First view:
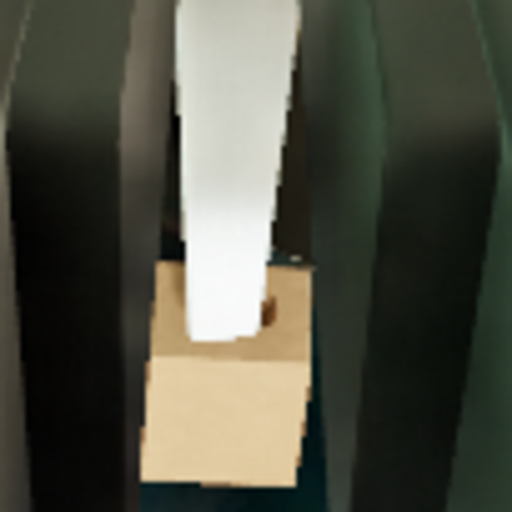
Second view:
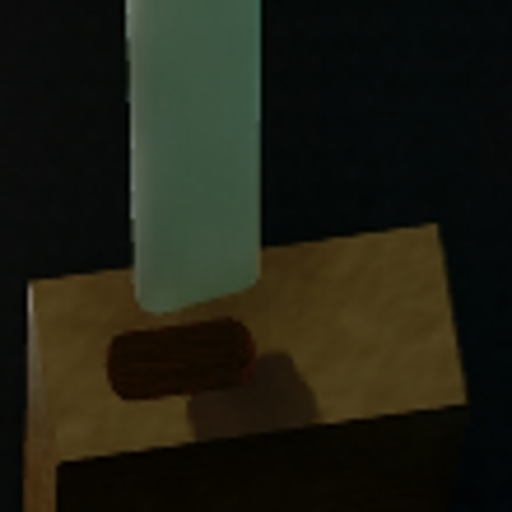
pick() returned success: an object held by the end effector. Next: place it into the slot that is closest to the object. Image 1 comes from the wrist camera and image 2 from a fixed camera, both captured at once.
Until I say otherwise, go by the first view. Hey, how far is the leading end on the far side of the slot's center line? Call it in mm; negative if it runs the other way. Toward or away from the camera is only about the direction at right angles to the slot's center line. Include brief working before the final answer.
The first view: leading end at (223, 325), slot at (236, 308)
The second view: leading end at (196, 281), slot at (180, 359)
Let g be the gap along the axis, d the offset away from the first view's camera, and s the offset to the right in the first view
s ≈ -1.4 mm
In the first view it looks -1.9 mm out along the axis: 0.5 g + 0.87 d + 0.01 s = -1.9
In the second view it looks 5.0 mm out along the axis: 0.26 g - 0.94 d - 0.2 s = 5.0
Solving: g = 3.4 mm, d = -4.1 mm
Answer: -4.1
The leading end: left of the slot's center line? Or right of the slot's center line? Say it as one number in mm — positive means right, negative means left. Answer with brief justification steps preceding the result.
Leading end at (223, 325), slot at (236, 308)
Gap along the axis ≈ 3.3 mm
Pushed straight in, it lands at (222, 339)
Its miss has a component of 12.1 px left
Scale that way ≈ 8.5 px/mm
Offset = 12.1 / 8.5 = 1.4 mm
Answer: -1.4
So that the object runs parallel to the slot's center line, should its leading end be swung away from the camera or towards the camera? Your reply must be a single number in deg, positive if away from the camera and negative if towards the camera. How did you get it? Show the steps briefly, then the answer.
Leading end at (223, 325)
50 mm back along its center line: (230, 170)
If it were straight, that would be at (240, 34)
The difference has a component of 122.8 px towards the camera
At about 9.26 px/mm, that's 122.8 / 9.26 = 13.3 mm
Its tail end leans asin(13.3 / 50) = 15° that way, so its leading end points away from the camera
Answer: -15
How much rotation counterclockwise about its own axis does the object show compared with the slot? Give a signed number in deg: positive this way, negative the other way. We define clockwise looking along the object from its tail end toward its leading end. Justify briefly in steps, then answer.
Across its leading end, its midline runs from (188, 329) to (257, 320)
Matched to the slot, that would run from (188, 323) to (258, 326)
So it's rolled about 9° counterclockwise
Answer: 9
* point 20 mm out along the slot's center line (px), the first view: (243, 210)
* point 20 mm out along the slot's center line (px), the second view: (188, 276)
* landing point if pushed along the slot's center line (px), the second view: (195, 295)
